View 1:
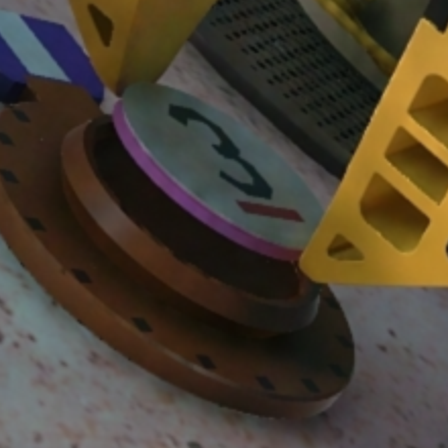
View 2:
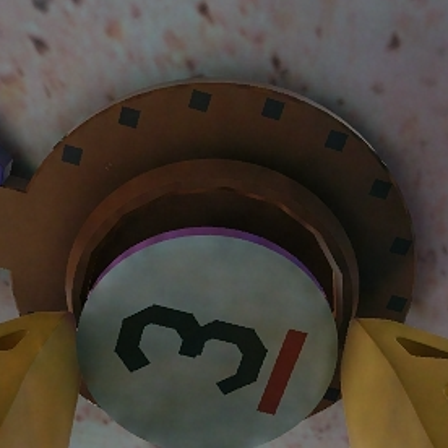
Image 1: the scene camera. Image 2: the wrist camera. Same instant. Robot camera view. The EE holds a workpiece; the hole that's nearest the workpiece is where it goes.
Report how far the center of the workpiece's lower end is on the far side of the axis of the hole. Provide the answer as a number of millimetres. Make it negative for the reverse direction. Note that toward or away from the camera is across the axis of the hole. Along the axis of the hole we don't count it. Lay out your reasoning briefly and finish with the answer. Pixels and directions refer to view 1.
View 1: leading end at (216, 178), hole at (204, 208)
View 2: leading end at (206, 340), hole at (211, 307)
Let g be the gap along the axis, d the offset away from view 1's camera, and s the offset to the right in view 1
s ≈ -1.4 mm
In view 1 it looks 4.9 mm out along the axis: 0.93 g + 0.38 d = 4.9
In view 2 it looks 5.1 mm out along the axis: 0.55 g - 0.79 d - 0.26 s = 5.1
Solving: g = 6.0 mm, d = -1.8 mm
So: -1.8
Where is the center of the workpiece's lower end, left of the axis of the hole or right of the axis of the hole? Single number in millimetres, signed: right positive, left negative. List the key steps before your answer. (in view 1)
Leading end at (216, 178), hole at (204, 208)
Gap along the axis ≈ 6.0 mm
Pushed straight in, it lands at (195, 206)
Its miss has a component of 8.9 px left
Scale that way ≈ 6.2 px/mm
Offset = 8.9 / 6.2 = 1.4 mm
So: -1.4
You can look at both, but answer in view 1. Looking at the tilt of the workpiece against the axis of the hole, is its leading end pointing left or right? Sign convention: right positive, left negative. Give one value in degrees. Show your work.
Leading end at (216, 178)
10 mm back along its center line: (251, 131)
If it were straight, that would be at (251, 131)
The difference has a component of 0.2 px right
At about 6.33 px/mm, that's 0.2 / 6.33 = 0.0 mm
Its tail end leans asin(0.0 / 10) = 0° that way
So: 0
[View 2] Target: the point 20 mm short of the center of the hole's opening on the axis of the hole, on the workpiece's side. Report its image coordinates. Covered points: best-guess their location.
(212, 390)
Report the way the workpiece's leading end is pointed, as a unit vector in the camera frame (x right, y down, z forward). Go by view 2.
[0.02, -0.37, 0.93]
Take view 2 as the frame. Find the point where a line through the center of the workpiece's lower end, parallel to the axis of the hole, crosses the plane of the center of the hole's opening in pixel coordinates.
(207, 318)
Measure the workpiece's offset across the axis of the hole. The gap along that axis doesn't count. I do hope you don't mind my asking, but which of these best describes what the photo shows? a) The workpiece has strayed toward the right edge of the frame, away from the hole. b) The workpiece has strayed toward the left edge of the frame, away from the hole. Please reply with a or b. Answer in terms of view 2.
b
